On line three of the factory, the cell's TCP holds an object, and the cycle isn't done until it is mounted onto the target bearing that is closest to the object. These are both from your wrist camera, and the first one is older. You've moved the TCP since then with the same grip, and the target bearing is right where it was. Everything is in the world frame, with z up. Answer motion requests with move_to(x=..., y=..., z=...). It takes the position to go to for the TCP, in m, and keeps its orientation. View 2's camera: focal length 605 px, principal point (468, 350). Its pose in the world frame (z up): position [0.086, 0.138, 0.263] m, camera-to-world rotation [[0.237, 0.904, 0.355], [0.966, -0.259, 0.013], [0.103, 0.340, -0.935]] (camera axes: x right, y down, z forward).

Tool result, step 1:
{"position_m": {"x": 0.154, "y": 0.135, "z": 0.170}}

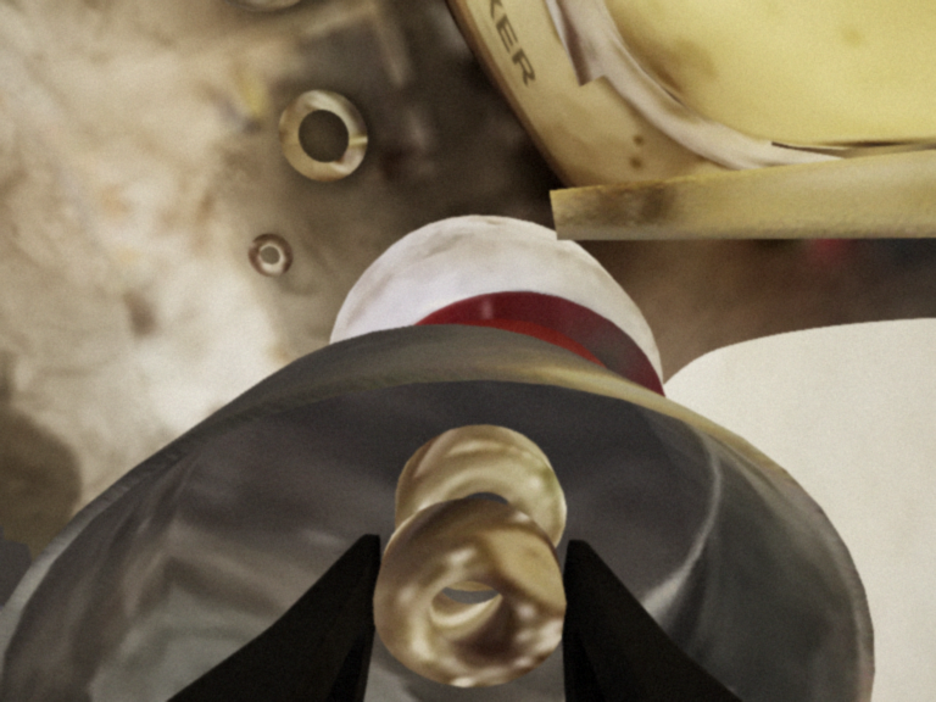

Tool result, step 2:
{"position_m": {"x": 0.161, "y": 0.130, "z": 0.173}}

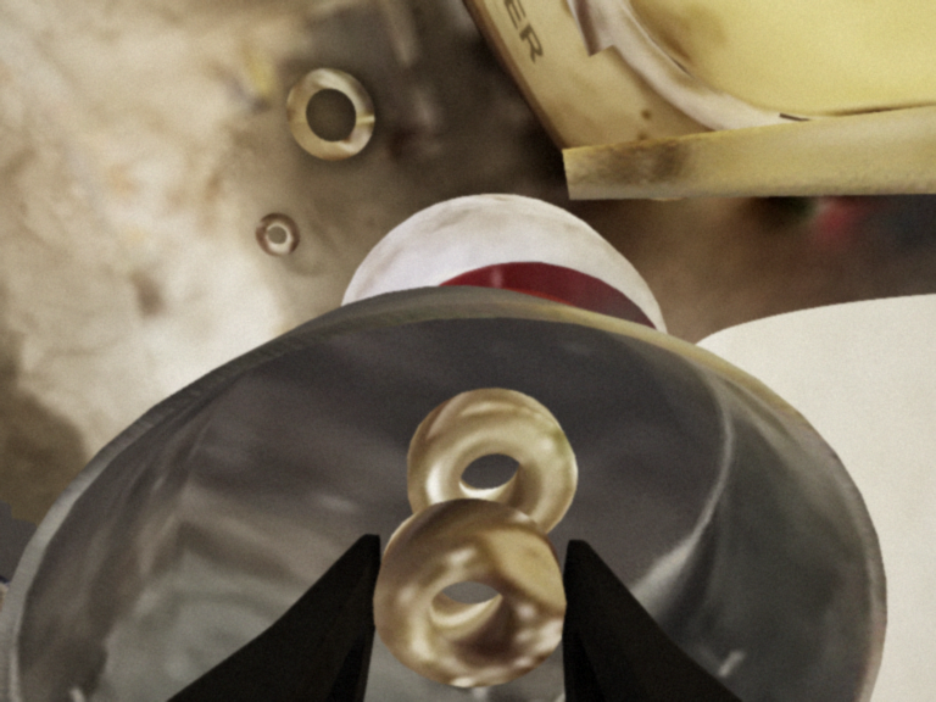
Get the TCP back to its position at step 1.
move_to(x=0.154, y=0.135, z=0.170)
